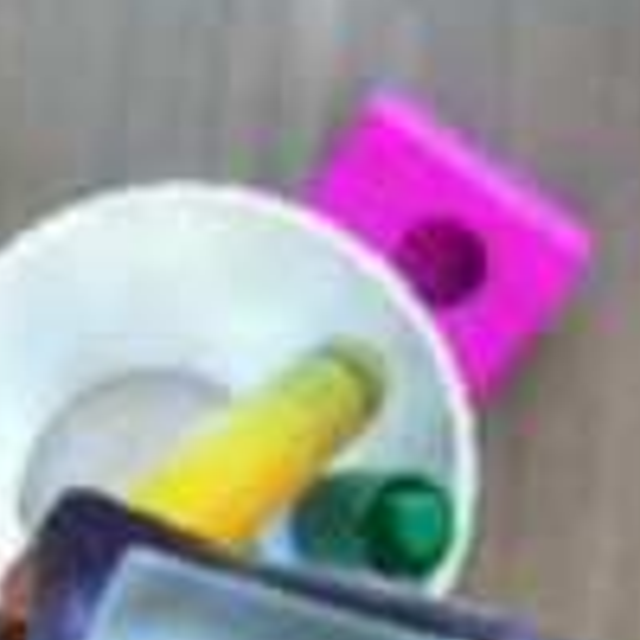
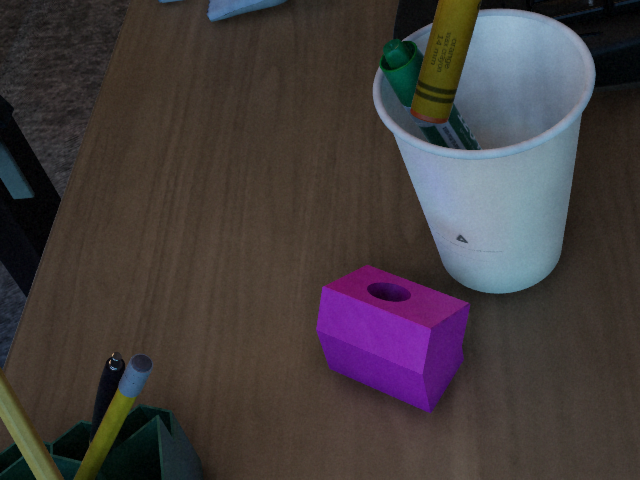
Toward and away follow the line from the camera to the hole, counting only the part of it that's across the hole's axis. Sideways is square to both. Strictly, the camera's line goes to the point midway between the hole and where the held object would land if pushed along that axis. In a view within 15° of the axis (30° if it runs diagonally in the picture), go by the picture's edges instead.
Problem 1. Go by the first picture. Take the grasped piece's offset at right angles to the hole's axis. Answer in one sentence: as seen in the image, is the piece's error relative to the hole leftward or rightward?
Its error is leftward.
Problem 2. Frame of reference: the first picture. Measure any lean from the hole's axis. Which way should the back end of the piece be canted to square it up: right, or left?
It should be canted right.
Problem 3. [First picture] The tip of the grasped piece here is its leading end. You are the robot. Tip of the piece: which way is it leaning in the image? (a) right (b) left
a
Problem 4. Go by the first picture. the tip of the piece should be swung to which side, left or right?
left
